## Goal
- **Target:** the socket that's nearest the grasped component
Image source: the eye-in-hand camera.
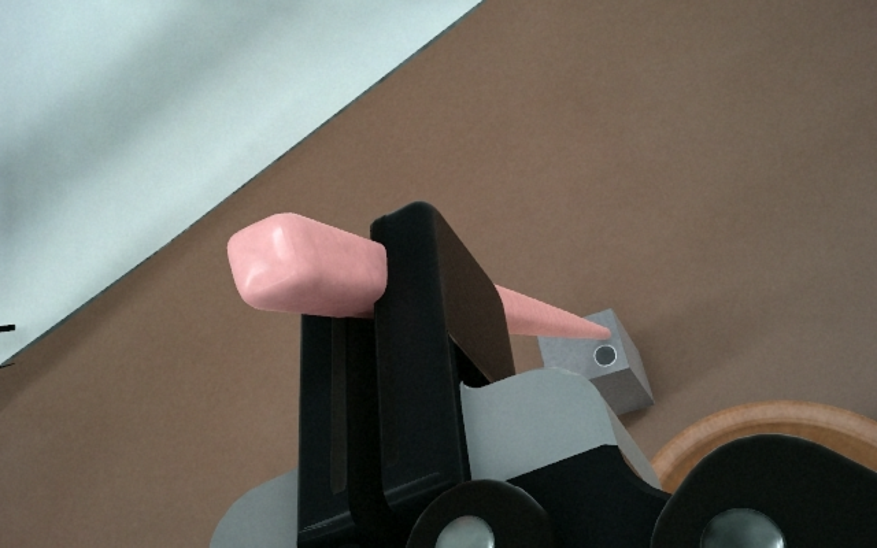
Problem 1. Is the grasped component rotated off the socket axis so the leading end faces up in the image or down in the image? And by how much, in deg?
16° up
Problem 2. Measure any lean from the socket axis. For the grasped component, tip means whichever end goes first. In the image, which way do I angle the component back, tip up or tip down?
Tip down
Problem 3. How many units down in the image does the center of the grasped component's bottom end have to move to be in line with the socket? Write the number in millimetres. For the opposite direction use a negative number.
7
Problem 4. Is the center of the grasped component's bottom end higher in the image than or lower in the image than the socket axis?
Higher
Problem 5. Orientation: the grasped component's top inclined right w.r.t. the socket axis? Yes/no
Yes
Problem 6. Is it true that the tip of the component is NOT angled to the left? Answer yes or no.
no
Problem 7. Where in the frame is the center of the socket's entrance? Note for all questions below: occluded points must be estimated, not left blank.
[605, 355]
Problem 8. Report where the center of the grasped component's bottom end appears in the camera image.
[606, 334]
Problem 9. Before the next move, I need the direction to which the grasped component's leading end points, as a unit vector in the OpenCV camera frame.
[0.33, 0.10, 0.94]
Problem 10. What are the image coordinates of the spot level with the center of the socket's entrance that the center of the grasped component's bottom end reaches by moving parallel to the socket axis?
[607, 336]
